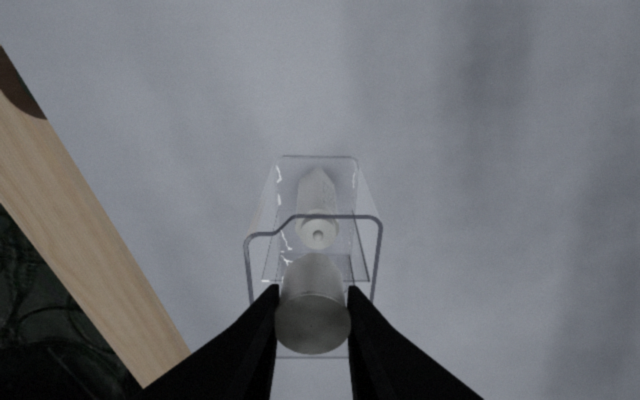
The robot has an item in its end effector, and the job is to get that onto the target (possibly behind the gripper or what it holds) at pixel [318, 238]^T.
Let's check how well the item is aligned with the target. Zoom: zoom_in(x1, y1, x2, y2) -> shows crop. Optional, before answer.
zoom_in(250, 160, 430, 340)
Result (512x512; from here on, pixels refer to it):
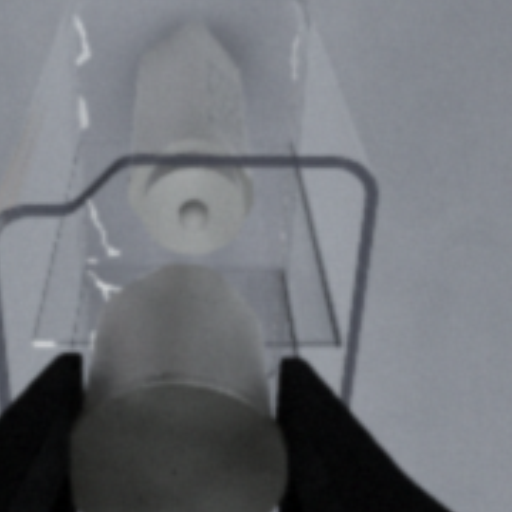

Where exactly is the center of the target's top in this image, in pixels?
(193, 224)

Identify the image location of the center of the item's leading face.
(179, 334)

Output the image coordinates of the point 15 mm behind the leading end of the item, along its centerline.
(177, 406)

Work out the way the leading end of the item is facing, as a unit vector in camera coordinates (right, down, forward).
[-0.01, -0.39, 0.92]

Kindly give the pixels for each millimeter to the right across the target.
5.5

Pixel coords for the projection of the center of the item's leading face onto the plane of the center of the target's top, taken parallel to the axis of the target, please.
(180, 208)

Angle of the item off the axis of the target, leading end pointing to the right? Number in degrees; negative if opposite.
0

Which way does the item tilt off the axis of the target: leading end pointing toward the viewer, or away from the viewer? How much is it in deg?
4° away

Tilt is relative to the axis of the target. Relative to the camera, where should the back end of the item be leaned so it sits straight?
Away from the camera

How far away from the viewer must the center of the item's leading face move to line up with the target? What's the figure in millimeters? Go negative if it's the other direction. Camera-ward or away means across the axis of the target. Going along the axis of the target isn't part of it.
3.3

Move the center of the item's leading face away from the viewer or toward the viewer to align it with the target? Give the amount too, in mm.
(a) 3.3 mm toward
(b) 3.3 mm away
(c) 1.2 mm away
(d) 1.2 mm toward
b
